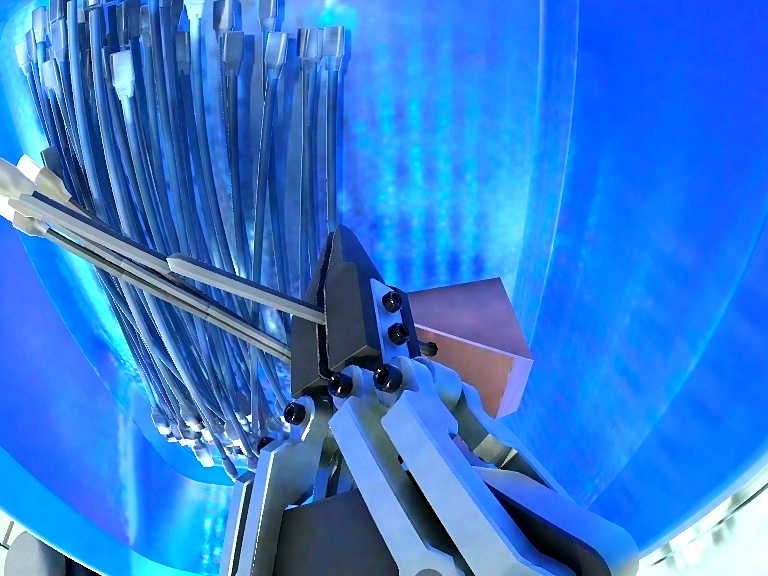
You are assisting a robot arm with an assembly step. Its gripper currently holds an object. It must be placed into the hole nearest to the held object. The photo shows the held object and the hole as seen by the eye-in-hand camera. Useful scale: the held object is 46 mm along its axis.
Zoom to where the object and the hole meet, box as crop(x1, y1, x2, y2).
crop(360, 300, 460, 400)
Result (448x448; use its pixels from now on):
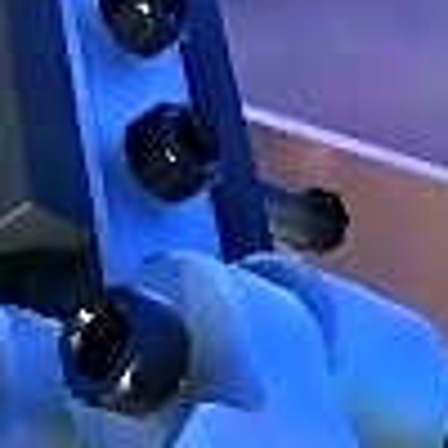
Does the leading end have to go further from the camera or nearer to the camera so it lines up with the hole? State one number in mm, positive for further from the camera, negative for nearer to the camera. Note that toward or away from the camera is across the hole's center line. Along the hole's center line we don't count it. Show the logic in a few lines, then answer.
Leading end at (290, 218), hole at (315, 221)
Gap along the axis ≈ 0.3 mm
Pushed straight in, it lands at (292, 218)
Its miss has a component of 23.4 px further from the camera
Scale that way ≈ 11.88 px/mm
Offset = 23.4 / 11.88 = 2.0 mm
Answer: -2.0
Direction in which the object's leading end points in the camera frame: [0.66, 0.30, 0.69]
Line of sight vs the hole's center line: 26°
